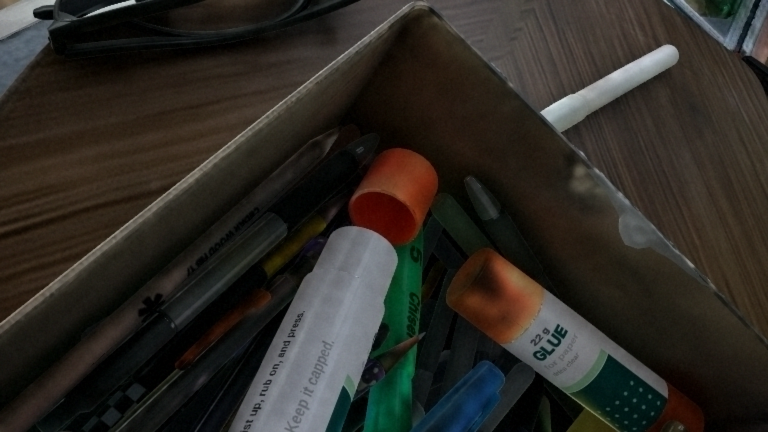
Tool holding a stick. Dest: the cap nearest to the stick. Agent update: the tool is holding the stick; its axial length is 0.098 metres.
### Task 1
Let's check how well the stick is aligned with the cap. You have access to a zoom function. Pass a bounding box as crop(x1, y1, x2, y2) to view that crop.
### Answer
crop(90, 22, 500, 432)
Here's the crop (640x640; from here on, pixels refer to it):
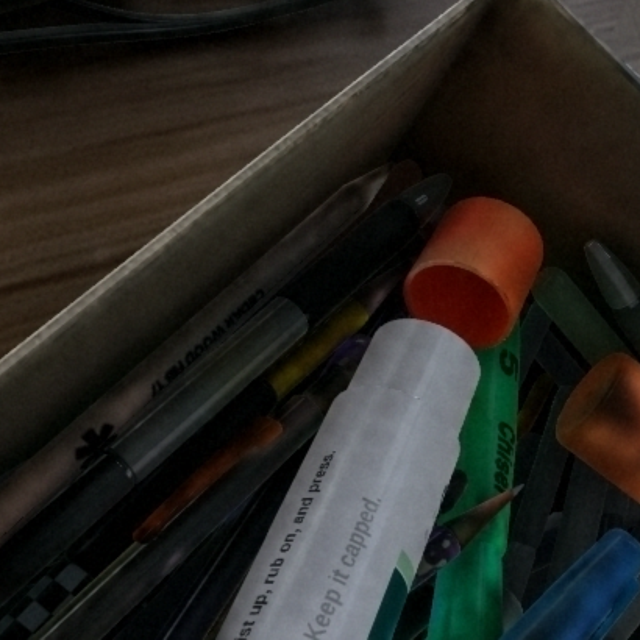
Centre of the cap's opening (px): [457, 306]
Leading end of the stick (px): [425, 359]
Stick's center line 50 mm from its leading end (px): [335, 568]
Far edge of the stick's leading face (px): [409, 390]
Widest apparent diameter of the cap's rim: 108 px
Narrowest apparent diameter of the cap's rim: 73 px
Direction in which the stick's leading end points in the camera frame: [0.29, -0.68, 0.67]

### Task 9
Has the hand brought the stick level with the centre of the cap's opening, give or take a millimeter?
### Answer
No
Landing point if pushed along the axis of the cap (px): [462, 290]

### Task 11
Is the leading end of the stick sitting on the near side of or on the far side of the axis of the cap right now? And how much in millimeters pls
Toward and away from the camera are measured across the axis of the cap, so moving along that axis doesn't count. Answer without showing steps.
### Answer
Near side, 5 mm

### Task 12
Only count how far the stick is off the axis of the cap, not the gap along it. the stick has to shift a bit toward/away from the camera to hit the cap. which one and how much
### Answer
away, 5 mm
